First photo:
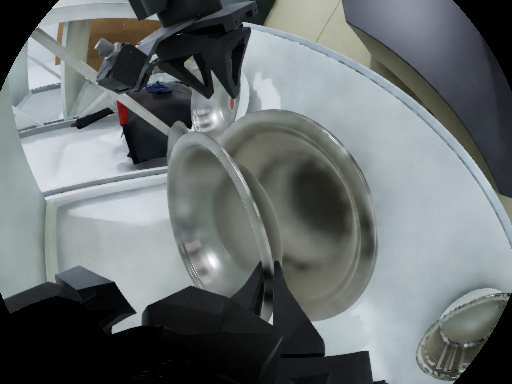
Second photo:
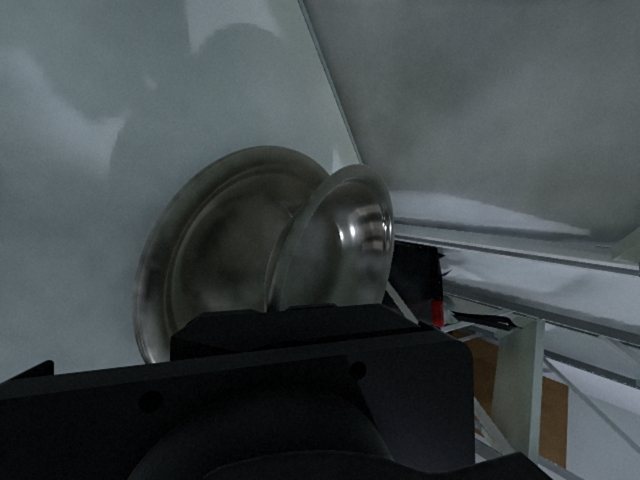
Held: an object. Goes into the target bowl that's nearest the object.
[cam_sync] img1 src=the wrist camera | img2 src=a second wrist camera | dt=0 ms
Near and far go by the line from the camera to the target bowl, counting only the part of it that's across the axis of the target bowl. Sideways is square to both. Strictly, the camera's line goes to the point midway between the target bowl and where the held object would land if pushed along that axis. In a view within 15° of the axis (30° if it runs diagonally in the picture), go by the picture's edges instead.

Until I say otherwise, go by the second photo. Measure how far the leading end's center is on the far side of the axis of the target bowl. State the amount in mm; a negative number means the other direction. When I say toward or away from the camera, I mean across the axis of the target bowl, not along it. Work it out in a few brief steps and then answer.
The second photo: leading end at [312, 266], target bowl at [290, 273]
The first photo: leading end at [240, 225], target bowl at [260, 229]
Let g be the gap along the axis, d the offset away from the second photo's camera, and s the offset downward in the second photo
s ≈ -15.7 mm
In the second photo it looks 20.2 mm out along the axis: 0.75 g + 0.66 d + 0.03 s = 20.2
In the first photo it looks -12.9 mm across the axis (down is positive): -0.86 d - 0.51 s = -12.9
Solving: g = 6.2 mm, d = 24.3 mm
=> 24.3

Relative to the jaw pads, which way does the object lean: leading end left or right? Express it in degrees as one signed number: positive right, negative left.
-41
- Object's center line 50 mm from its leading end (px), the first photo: [203, 237]
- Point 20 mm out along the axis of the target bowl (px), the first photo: [246, 234]
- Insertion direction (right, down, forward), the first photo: [0.75, -0.18, 0.64]
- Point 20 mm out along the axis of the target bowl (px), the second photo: [304, 279]
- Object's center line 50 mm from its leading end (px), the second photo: [349, 278]
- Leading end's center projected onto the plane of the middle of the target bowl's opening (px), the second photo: [308, 264]
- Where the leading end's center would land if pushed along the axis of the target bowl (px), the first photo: [245, 224]
